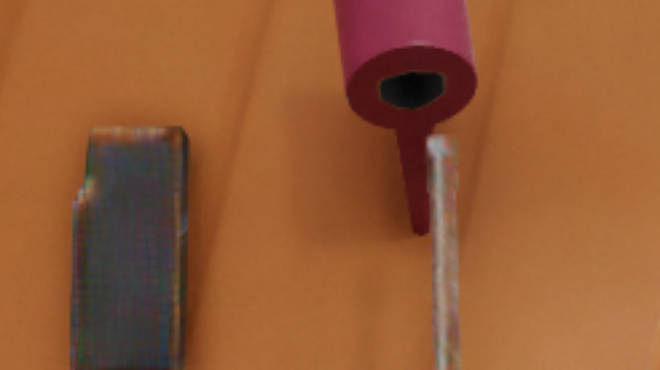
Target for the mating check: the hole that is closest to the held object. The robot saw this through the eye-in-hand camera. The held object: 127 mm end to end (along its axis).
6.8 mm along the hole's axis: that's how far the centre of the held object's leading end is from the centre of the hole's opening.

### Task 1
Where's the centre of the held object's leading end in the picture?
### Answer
[441, 138]
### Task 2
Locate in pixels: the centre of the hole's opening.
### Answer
[412, 91]
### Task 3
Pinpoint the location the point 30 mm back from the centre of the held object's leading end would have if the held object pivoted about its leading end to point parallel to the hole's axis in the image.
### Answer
[466, 312]
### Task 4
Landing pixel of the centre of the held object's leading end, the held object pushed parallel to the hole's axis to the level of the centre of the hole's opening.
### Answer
[435, 99]
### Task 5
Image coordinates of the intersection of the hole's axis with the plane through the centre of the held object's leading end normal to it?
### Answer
[417, 130]
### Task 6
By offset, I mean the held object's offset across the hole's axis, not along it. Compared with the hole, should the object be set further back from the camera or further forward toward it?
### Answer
Further forward
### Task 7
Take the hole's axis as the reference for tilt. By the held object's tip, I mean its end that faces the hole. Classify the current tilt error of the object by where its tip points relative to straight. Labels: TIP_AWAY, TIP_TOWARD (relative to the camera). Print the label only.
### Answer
TIP_AWAY
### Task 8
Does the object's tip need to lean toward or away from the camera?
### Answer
It needs to lean toward the camera.
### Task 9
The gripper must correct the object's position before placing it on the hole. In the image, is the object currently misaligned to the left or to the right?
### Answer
To the right
